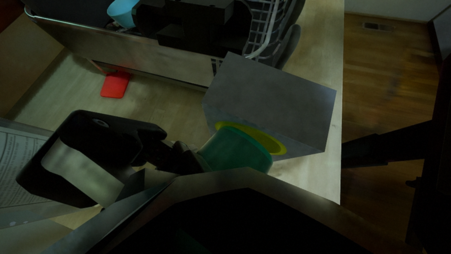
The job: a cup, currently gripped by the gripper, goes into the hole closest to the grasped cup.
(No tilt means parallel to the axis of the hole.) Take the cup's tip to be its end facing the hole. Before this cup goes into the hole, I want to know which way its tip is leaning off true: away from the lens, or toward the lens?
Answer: Away from the lens

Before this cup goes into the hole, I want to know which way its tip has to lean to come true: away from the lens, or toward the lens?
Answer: Toward the lens

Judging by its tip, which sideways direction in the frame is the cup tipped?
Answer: Right

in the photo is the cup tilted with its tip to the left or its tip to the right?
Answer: right
